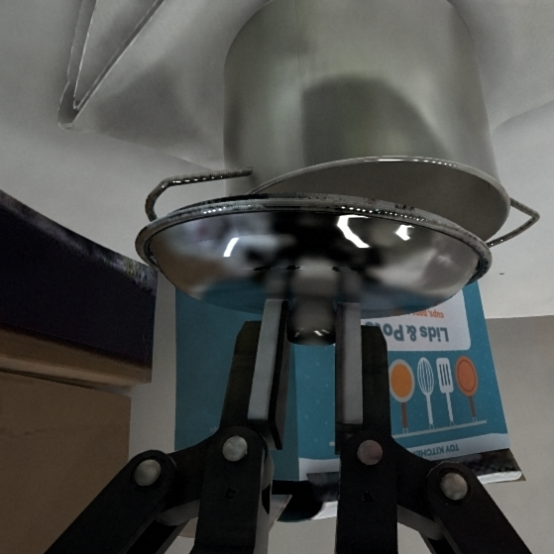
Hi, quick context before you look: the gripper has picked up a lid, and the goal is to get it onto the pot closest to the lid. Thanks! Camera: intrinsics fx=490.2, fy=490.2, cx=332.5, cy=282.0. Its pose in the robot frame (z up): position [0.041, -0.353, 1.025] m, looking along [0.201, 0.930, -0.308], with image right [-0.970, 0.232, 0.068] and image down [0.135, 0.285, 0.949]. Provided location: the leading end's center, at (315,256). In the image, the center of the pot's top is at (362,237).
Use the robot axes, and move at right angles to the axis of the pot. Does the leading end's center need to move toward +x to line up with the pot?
no

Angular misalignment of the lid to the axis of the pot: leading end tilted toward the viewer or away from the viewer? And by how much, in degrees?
4° toward

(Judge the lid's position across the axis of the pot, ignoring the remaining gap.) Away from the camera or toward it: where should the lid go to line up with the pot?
Away from it

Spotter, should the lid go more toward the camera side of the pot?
No

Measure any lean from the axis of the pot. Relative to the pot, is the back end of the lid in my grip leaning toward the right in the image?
No

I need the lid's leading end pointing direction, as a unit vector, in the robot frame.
[-0.12, -0.05, -0.99]

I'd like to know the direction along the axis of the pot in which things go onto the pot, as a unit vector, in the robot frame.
[0.00, 0.00, -1.00]

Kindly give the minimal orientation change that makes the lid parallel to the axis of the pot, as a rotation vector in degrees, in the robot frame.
[3, -7, 0]
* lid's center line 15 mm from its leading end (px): (313,306)
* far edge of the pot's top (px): (361,281)
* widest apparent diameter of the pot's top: 292 px
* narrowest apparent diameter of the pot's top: 118 px
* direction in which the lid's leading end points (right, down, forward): [0.03, -0.97, 0.23]
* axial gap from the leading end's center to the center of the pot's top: 10.9 mm
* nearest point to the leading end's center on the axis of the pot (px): (365,268)
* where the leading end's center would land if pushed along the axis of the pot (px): (313,222)
